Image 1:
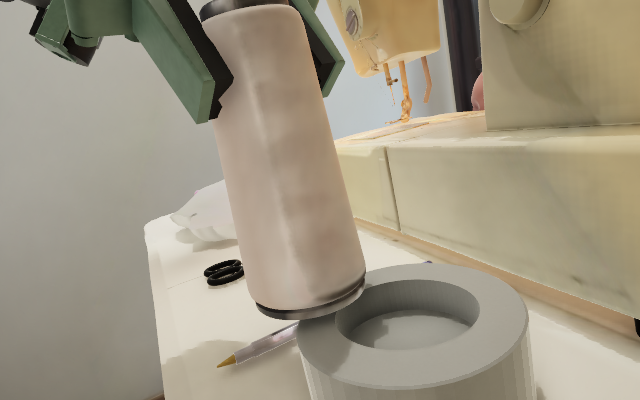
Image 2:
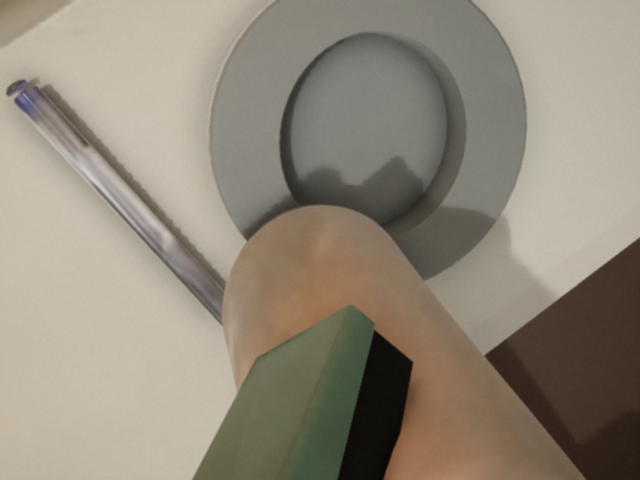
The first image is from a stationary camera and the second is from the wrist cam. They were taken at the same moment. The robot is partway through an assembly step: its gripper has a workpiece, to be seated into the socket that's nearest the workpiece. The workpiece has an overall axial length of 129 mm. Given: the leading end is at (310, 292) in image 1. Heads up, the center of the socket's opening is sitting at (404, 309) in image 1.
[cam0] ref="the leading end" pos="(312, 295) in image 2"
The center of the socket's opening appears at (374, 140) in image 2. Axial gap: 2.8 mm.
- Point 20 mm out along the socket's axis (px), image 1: (396, 264)
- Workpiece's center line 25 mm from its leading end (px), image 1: (299, 243)
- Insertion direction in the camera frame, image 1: [0.21, 0.95, 0.22]
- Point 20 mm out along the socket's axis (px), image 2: (395, 150)
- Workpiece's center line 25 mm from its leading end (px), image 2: (329, 329)
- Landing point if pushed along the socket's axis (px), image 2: (311, 292)
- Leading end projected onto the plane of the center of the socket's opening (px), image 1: (311, 297)

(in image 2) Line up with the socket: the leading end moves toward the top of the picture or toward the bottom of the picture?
Up

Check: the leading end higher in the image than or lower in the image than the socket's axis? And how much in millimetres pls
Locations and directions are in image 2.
Lower, 43 mm

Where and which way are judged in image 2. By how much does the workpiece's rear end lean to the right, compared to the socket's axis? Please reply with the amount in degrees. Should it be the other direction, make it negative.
0

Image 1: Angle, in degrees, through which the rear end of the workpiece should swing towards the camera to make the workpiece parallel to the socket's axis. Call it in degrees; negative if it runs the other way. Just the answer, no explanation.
0

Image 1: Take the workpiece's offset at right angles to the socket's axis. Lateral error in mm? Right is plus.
-38 mm
